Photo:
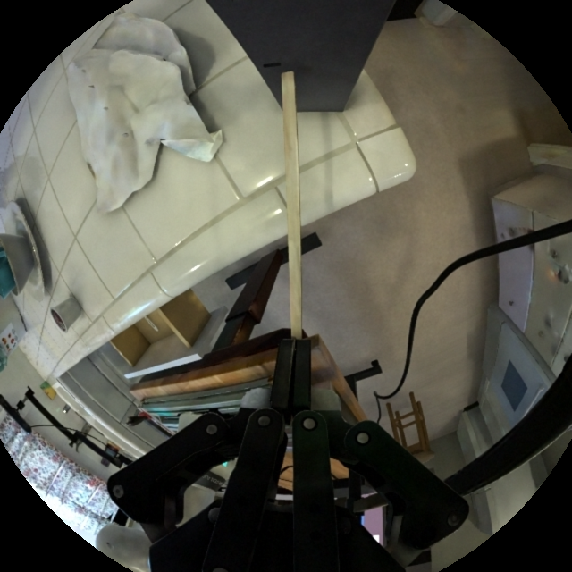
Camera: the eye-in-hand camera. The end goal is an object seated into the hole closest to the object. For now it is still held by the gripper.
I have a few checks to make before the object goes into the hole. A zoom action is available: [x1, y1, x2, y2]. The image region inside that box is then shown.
[250, 50, 350, 150]
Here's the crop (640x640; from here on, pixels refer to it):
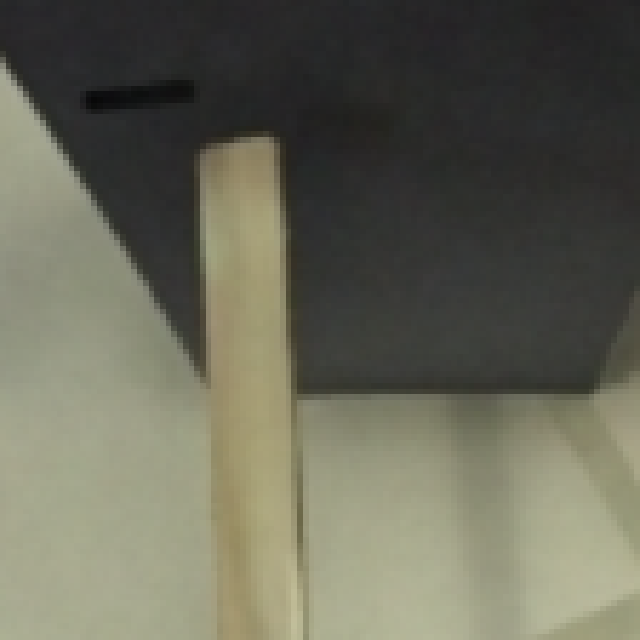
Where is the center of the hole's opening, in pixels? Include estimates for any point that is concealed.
(140, 96)
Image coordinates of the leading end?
(239, 145)
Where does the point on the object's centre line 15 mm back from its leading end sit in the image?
(250, 343)
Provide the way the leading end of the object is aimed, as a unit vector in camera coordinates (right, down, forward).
[-0.04, -0.91, -0.42]
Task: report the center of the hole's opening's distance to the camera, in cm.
10.1 cm
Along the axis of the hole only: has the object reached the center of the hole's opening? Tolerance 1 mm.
no
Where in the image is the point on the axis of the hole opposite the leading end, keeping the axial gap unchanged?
(142, 144)
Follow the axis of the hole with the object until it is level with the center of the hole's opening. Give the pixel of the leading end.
(236, 97)
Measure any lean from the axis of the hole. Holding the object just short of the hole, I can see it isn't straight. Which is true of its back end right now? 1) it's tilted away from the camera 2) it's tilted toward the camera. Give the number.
2
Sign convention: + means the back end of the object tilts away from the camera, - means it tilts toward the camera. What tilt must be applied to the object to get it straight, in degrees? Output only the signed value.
+4
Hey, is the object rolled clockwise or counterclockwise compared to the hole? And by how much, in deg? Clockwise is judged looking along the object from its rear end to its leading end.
Can't tell exactly from this view: somewhere between 13 degrees clockwise and 17 degrees counterclockwise. I'd look again from closer, or from another side.
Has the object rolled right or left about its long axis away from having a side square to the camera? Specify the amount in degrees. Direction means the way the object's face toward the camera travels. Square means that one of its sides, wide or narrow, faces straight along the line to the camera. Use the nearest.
Can't tell exactly from this view: probably between 36 degrees left and 5 degrees left. I'd look again from closer, or from another side.
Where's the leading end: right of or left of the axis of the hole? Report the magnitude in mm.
5.8 mm right
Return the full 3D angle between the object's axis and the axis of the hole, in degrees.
4
